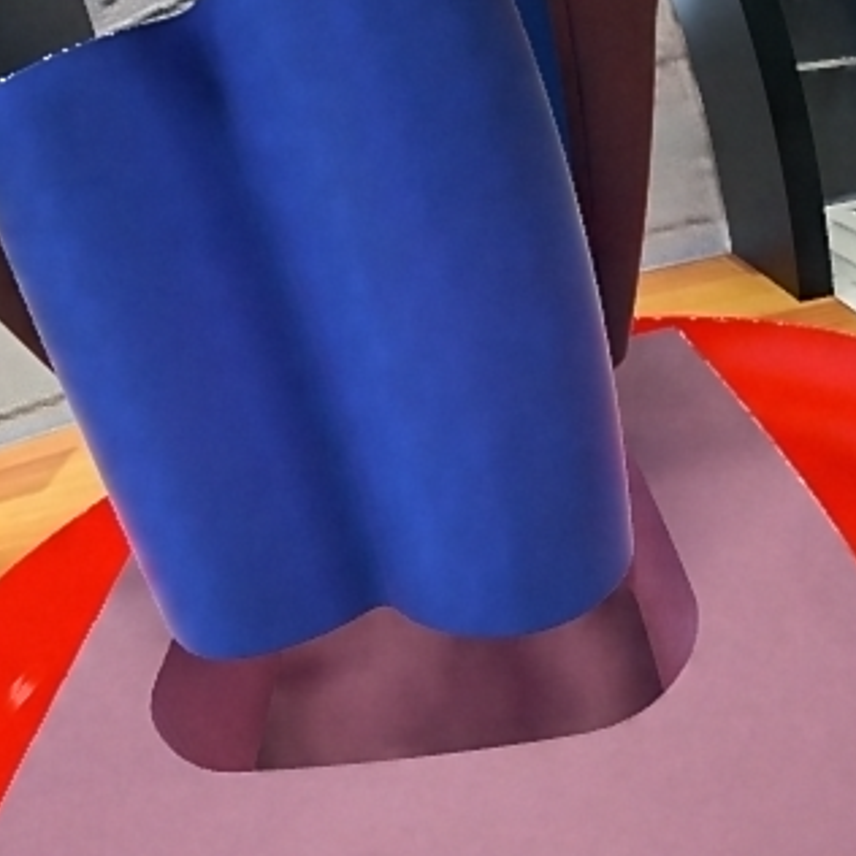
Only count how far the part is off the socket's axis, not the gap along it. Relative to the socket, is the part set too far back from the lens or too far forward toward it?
Too far back from the lens, 2.1 mm.
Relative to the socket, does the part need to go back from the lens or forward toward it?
Forward toward the lens, 2.1 mm.
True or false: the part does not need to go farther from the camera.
True
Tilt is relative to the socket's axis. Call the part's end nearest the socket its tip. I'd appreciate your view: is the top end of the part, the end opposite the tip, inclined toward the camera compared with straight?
No
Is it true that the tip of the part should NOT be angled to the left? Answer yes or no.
yes
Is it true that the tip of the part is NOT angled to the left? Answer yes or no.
no
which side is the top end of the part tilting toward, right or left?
right
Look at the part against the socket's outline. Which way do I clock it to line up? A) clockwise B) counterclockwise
B
